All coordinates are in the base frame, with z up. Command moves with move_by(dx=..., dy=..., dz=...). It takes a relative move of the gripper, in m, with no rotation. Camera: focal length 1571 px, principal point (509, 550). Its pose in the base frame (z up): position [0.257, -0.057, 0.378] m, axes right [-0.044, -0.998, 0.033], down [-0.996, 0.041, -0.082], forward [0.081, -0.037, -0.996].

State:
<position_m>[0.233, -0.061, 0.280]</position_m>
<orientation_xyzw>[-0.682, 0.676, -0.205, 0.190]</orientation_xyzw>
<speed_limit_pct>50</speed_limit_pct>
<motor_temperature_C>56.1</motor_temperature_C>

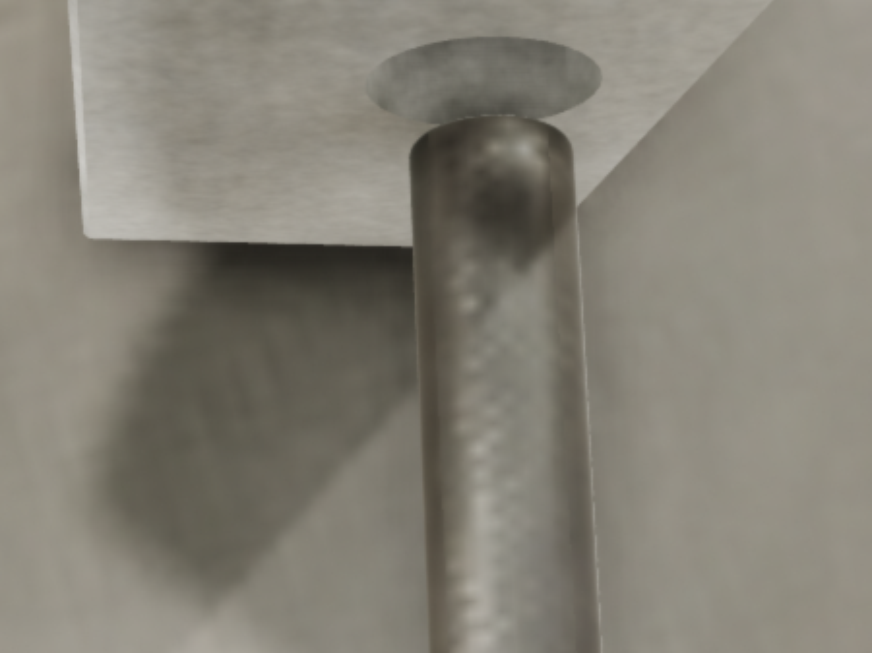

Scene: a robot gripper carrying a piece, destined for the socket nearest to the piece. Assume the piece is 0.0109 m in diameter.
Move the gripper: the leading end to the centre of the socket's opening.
move_by(dx=0.003, dy=0.000, dz=0.003)
